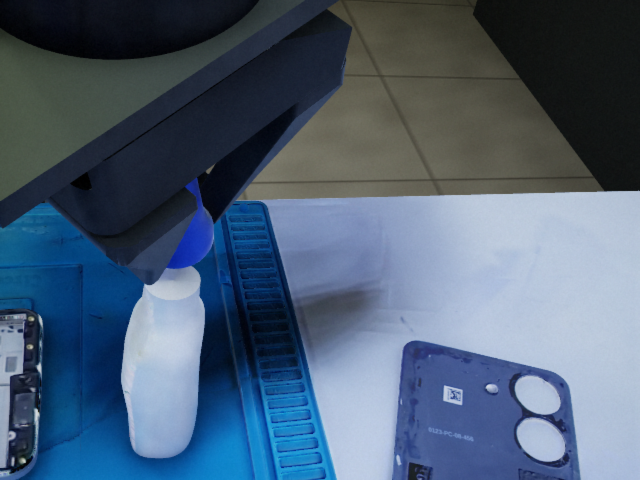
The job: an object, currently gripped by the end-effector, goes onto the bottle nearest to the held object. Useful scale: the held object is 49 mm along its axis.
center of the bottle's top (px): (173, 280)
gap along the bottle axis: 18.5 mm
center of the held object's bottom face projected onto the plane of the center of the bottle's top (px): (174, 280)
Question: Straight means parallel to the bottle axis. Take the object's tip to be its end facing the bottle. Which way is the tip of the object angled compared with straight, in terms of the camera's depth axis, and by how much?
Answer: Away from the camera, 14.1°
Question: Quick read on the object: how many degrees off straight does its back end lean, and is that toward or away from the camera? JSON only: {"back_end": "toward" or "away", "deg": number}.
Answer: {"back_end": "toward", "deg": 14.1}
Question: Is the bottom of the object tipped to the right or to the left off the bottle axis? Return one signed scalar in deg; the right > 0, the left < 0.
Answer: +1.3
